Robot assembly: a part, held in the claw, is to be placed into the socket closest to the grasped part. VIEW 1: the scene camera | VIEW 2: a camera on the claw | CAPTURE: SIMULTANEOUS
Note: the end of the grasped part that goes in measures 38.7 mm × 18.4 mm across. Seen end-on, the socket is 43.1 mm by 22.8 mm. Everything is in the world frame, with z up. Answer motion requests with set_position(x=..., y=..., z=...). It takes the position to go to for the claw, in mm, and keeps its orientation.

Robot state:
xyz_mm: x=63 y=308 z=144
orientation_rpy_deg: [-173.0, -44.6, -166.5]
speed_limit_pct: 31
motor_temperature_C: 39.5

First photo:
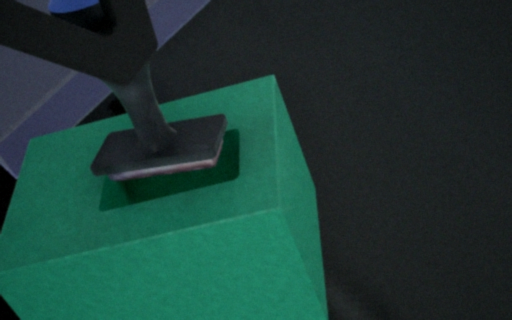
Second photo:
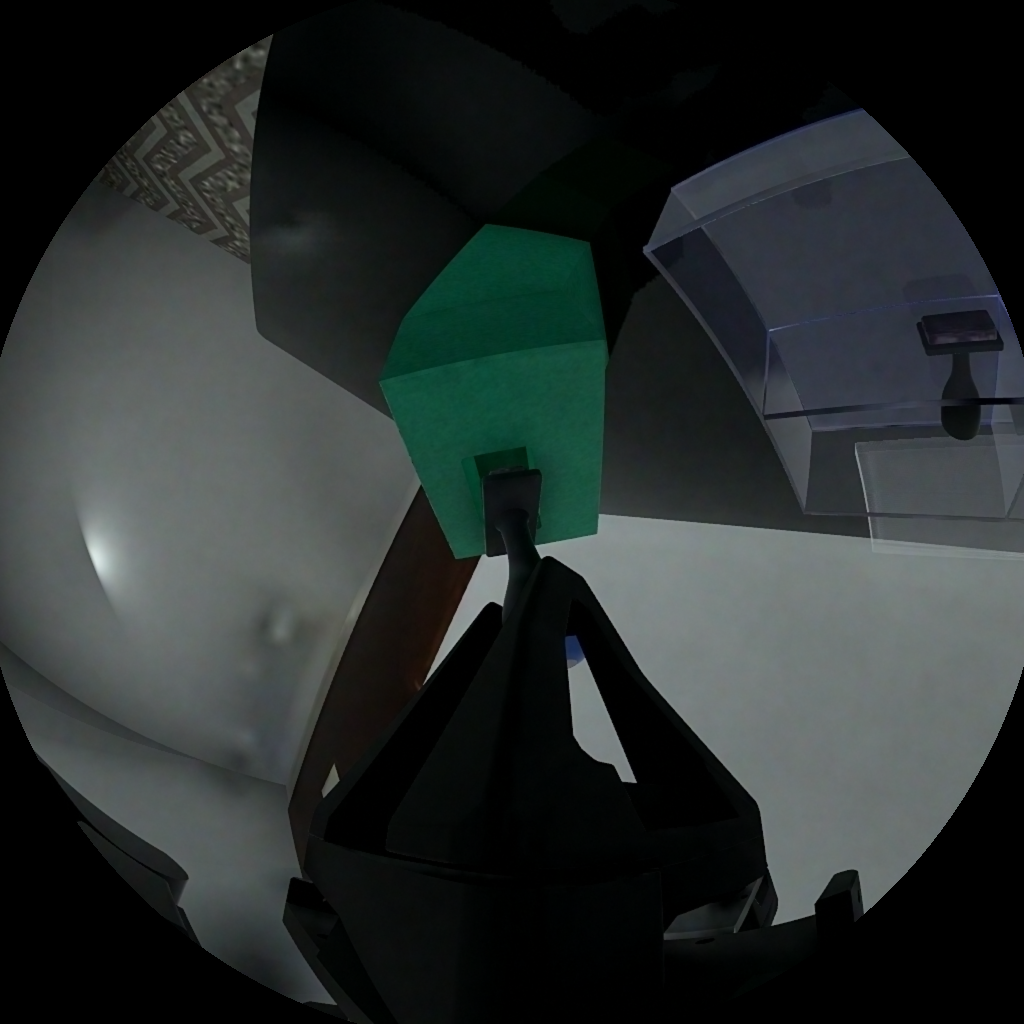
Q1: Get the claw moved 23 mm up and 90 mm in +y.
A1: set_position(x=63, y=398, z=167)
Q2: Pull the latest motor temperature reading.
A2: 39.5 C
